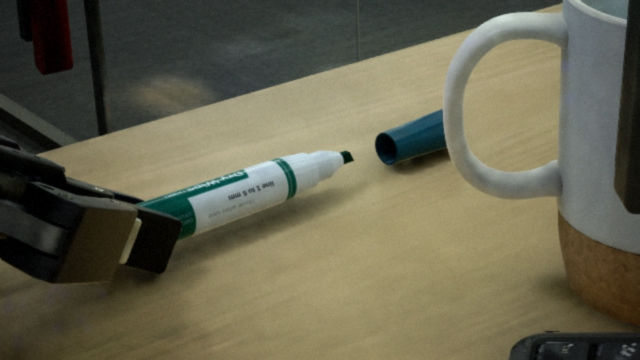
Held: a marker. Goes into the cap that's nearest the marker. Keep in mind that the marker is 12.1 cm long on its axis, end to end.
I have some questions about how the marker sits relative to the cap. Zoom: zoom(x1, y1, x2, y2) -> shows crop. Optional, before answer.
zoom(280, 80, 410, 210)
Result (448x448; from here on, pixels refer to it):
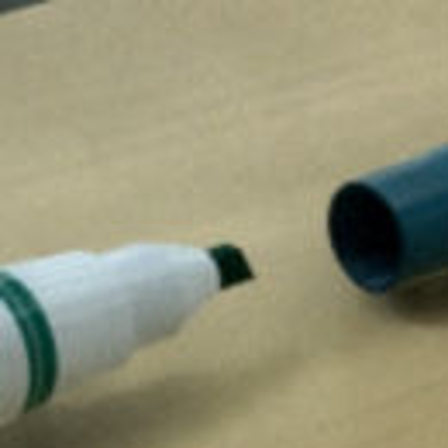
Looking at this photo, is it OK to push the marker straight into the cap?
Yes. It's lined up and straight, so guide it straight in.
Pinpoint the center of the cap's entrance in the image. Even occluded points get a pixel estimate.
(366, 237)
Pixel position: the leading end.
(249, 264)
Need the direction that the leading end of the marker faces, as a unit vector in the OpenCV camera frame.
[0.76, -0.27, 0.60]
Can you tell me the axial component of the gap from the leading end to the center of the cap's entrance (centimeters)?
1.93 cm
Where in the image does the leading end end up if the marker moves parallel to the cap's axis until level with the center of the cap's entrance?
(366, 222)
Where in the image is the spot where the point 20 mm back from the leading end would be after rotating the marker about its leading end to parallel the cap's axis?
(123, 309)
